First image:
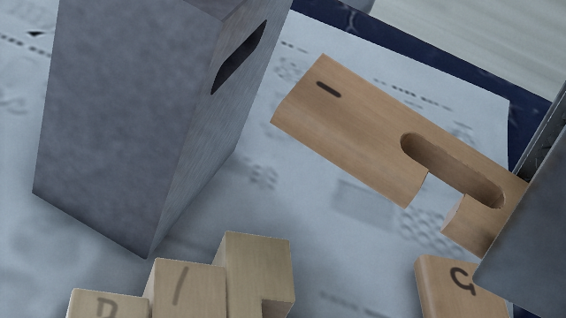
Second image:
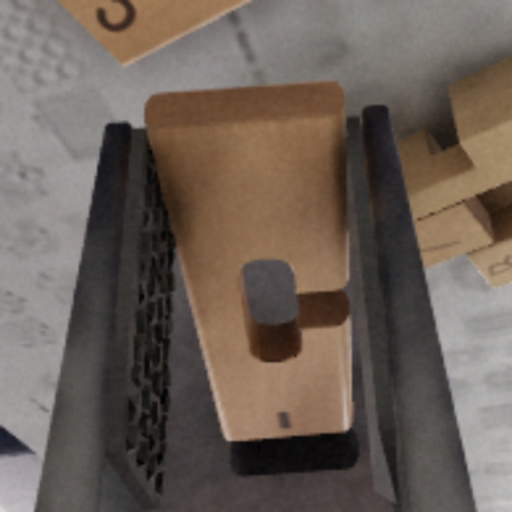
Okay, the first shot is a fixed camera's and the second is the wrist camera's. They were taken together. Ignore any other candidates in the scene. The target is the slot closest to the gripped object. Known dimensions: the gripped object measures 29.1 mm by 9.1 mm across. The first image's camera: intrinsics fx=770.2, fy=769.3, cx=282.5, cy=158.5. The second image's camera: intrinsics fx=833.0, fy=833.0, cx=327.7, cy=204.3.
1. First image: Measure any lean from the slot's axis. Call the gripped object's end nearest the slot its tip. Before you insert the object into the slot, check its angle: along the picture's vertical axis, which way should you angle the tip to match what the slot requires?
Down
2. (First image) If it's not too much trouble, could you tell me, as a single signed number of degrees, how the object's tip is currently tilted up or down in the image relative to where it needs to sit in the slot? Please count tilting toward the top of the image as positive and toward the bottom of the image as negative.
+4°
